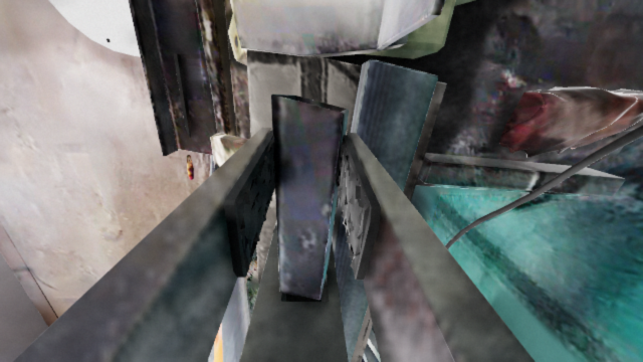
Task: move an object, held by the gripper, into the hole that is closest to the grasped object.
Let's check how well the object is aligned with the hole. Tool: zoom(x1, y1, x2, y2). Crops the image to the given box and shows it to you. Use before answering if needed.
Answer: zoom(140, 60, 420, 340)
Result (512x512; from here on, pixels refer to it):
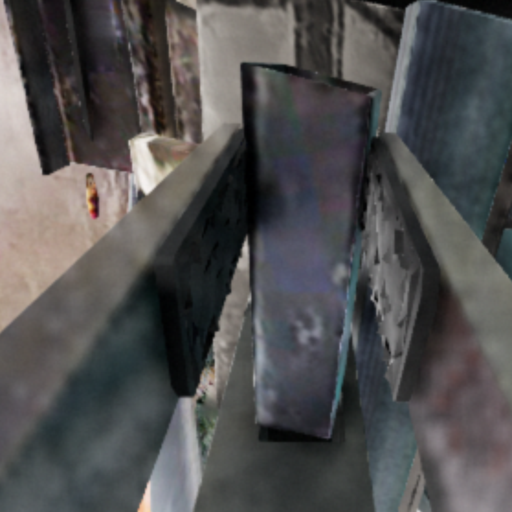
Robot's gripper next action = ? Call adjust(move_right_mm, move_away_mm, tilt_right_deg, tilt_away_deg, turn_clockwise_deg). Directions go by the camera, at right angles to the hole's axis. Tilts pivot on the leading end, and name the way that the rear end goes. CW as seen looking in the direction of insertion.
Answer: adjust(-0.1, -0.1, 0, -1, -13)
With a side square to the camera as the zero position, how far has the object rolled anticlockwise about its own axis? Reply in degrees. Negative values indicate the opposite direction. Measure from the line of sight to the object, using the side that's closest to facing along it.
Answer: -11.9
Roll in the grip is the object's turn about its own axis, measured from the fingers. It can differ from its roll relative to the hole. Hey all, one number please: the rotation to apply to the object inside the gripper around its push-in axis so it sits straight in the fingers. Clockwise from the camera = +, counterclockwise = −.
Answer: -12.6°
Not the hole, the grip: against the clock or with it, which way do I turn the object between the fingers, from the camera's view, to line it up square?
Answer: against
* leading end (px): (304, 396)
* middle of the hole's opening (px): (303, 401)
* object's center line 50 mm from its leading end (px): (312, 249)
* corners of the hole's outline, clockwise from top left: (268, 367), (339, 368), (345, 442), (257, 441)
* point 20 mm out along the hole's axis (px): (306, 349)
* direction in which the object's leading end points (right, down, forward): [-0.07, 0.93, 0.37]
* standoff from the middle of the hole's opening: 1.9 mm
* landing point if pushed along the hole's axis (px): (303, 401)
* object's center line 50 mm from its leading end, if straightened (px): (312, 251)
